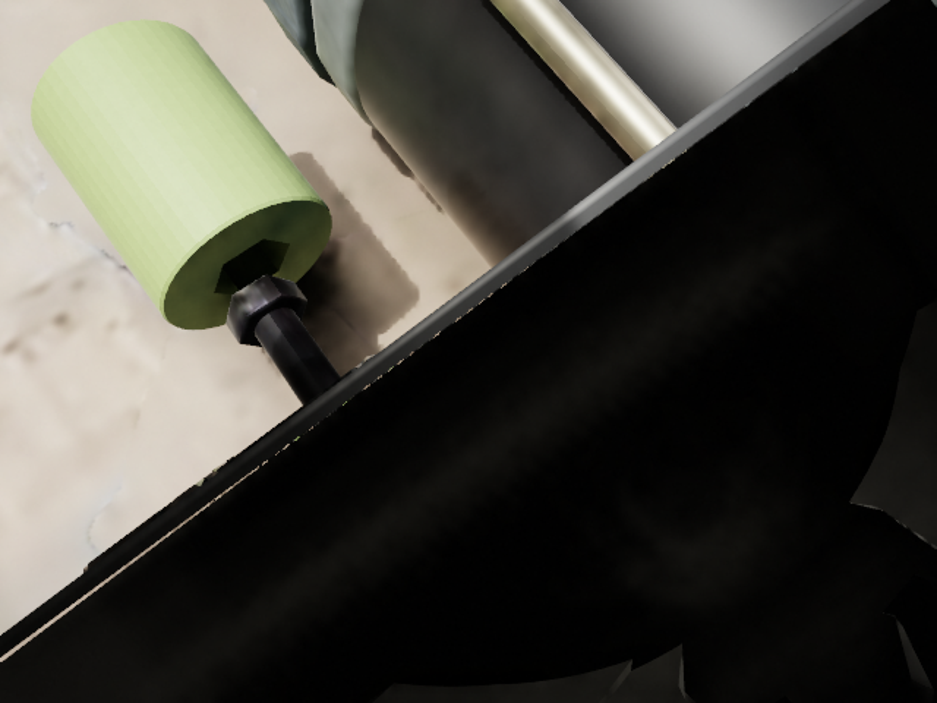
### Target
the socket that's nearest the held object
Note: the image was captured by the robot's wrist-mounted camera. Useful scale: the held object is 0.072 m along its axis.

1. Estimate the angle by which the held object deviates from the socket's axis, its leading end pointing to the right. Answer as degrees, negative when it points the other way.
1
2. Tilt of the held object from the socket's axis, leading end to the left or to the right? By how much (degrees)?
right, 1°
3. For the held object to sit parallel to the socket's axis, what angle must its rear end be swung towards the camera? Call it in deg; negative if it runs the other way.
-10
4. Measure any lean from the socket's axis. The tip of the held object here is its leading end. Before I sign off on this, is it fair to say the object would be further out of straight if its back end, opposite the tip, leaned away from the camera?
No
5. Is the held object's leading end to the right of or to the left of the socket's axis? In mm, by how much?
left, 2.3 mm
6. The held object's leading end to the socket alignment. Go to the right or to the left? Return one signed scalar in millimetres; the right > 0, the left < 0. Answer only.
2.3
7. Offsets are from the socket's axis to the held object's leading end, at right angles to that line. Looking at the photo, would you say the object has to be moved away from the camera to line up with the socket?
No
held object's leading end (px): (258, 300)
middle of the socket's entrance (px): (252, 268)
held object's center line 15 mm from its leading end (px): (303, 365)
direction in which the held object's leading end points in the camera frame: [-0.58, -0.72, 0.38]
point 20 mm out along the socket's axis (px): (321, 361)
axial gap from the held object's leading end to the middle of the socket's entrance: 3.8 mm
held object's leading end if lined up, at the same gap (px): (265, 285)
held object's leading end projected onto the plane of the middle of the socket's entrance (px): (246, 283)
